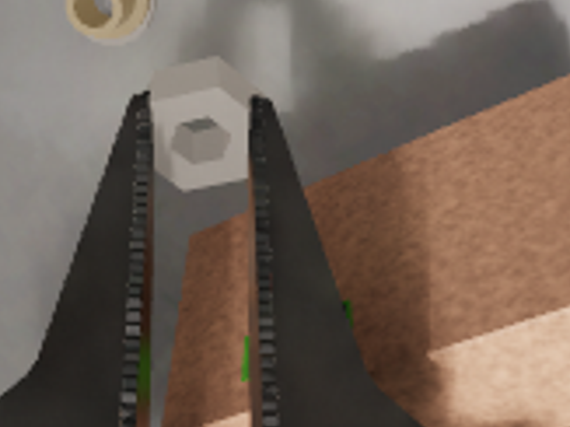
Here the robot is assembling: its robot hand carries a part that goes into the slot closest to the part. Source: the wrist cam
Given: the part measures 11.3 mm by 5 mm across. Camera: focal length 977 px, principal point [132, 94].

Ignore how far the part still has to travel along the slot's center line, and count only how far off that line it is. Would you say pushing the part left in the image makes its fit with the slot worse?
No
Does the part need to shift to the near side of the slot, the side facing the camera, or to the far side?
far
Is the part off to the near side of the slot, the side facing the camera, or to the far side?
near
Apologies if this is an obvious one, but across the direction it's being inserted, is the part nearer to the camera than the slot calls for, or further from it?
nearer
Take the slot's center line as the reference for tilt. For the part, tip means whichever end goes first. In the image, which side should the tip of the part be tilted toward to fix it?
Left
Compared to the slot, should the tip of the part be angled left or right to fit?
Left.
